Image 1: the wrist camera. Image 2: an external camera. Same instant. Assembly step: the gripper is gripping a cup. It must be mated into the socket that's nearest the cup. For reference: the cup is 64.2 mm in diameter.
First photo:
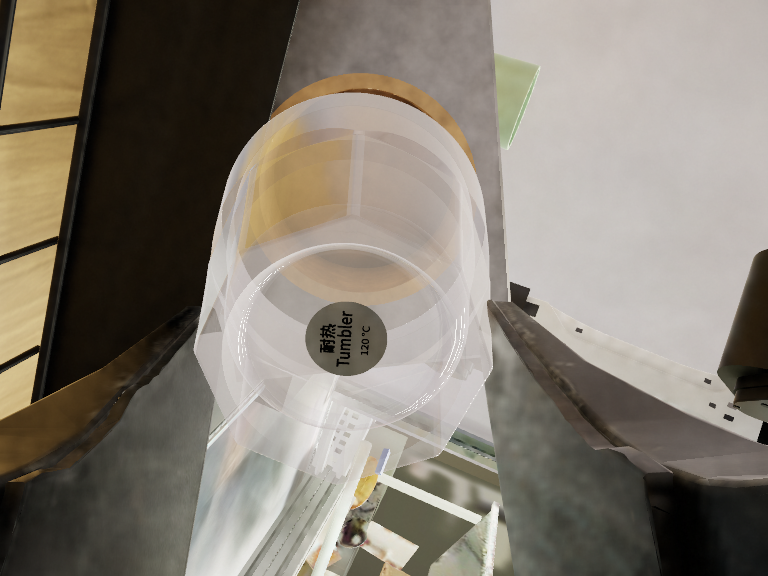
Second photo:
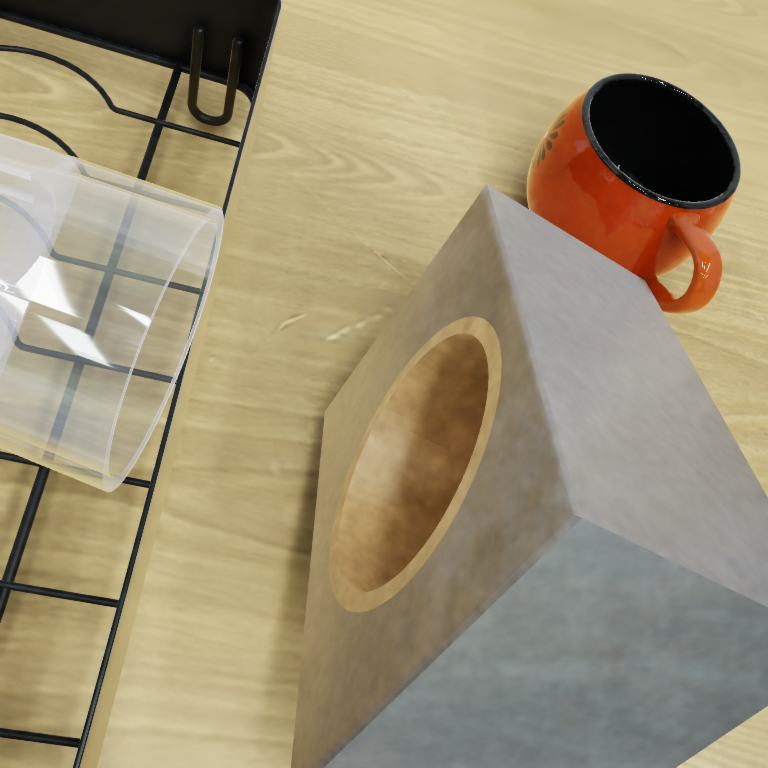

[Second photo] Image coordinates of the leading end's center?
(160, 346)

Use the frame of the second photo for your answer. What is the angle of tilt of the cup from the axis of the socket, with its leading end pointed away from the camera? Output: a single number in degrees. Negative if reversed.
6

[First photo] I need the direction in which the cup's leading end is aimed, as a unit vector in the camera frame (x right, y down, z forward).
[-0.02, -0.36, 0.93]

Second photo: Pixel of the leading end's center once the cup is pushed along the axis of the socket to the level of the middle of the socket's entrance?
(404, 461)

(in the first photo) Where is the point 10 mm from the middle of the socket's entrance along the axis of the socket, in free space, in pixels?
(360, 197)

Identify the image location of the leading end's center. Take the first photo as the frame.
(353, 226)

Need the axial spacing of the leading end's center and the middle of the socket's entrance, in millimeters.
61 mm

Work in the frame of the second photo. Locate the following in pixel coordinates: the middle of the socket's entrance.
(406, 457)

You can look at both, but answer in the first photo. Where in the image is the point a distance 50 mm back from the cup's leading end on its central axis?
(348, 304)

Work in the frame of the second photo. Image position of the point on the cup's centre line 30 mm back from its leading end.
(15, 291)

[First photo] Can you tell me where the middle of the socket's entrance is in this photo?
(361, 193)

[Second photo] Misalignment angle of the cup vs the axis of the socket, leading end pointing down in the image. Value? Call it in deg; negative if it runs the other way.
-5

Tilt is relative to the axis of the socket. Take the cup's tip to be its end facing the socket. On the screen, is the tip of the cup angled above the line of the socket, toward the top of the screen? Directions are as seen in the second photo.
Yes

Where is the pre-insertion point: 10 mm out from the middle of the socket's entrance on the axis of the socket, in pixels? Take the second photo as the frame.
(369, 440)

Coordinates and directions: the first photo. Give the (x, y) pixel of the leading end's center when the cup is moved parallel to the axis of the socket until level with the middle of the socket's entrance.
(359, 195)
